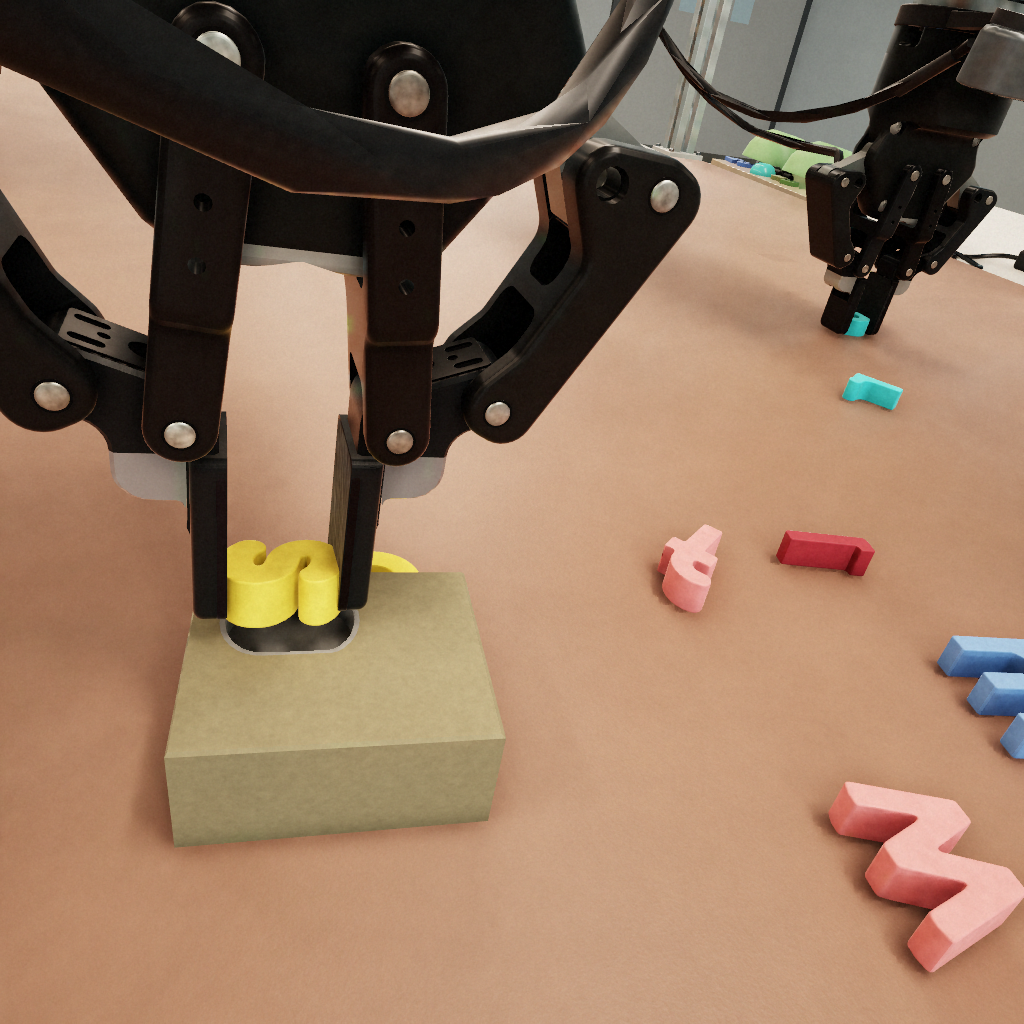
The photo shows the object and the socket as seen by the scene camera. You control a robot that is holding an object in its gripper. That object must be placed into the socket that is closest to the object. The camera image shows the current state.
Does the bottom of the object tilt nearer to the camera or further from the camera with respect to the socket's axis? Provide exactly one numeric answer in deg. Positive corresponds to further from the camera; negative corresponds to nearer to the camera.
-8

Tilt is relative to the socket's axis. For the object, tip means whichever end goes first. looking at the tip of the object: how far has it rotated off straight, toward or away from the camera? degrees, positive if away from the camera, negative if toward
-8°

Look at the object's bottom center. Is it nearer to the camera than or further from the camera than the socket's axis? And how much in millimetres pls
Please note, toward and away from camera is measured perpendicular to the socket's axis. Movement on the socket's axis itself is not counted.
further, 2.0 mm

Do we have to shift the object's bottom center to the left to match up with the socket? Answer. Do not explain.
no

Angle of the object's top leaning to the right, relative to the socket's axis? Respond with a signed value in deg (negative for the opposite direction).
0

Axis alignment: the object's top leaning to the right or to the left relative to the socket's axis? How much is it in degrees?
0 deg

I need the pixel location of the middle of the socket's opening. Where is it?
(291, 618)

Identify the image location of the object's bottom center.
(282, 603)

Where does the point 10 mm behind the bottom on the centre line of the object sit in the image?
(282, 562)

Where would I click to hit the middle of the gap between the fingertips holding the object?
(280, 588)

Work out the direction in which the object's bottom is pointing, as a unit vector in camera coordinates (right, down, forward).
[-0.11, 0.91, 0.40]

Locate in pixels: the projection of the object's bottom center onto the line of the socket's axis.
(291, 609)
